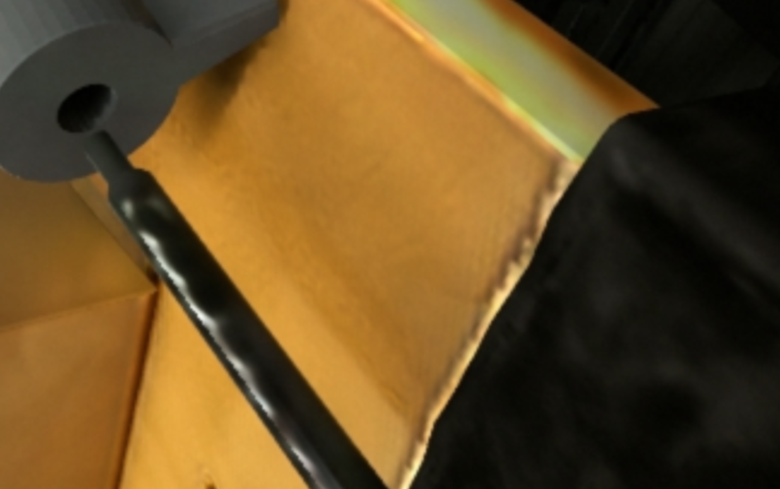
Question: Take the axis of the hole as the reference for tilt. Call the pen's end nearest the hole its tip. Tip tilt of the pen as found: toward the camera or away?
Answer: As found, the tip is tilted 4° toward the camera.
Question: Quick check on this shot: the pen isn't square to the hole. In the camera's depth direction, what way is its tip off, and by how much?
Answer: Toward the camera, 4°
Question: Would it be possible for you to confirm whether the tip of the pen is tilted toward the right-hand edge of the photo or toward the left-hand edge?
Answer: It is tilted toward the left-hand edge.
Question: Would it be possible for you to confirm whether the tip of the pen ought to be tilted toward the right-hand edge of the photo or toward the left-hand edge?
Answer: It ought to be tilted toward the right-hand edge.
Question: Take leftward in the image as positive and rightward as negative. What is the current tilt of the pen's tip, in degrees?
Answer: 5°
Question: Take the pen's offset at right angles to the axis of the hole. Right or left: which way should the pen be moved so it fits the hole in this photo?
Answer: right
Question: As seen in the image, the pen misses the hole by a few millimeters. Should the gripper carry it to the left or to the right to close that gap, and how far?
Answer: To the right, 2 mm
